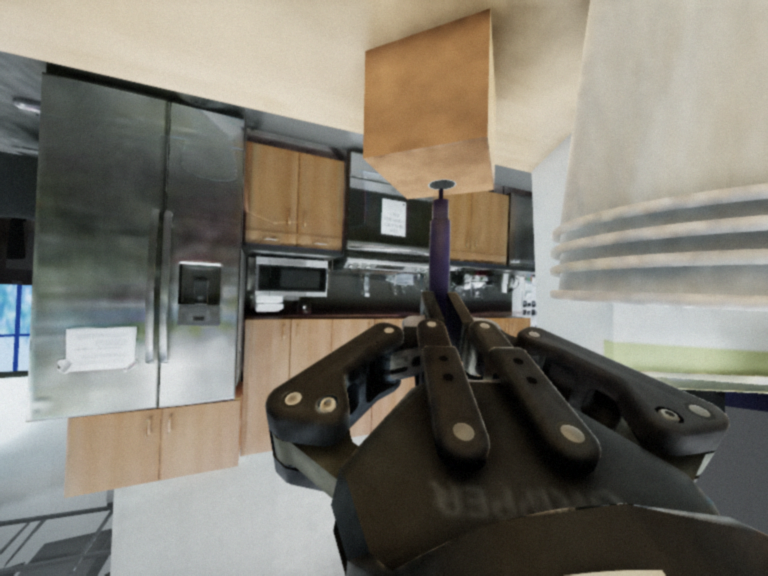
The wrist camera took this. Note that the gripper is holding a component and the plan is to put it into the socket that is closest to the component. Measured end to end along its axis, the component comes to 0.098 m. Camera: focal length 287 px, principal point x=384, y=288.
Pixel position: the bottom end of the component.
x=441, y=188
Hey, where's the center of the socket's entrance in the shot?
x=442, y=184
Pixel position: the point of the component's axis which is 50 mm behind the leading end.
x=439, y=274
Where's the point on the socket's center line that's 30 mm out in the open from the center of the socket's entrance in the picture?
x=440, y=237
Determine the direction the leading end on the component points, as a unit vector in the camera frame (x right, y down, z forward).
[0.03, -1.00, 0.02]
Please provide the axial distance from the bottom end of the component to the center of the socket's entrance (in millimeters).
0.7 mm
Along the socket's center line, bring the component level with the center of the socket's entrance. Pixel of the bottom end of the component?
x=441, y=187
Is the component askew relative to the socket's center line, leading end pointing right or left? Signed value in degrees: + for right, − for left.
0
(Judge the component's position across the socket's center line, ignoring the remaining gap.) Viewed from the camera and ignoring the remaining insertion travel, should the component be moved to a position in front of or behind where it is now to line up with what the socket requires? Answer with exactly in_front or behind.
in_front
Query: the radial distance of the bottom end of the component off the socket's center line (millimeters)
3.3 mm
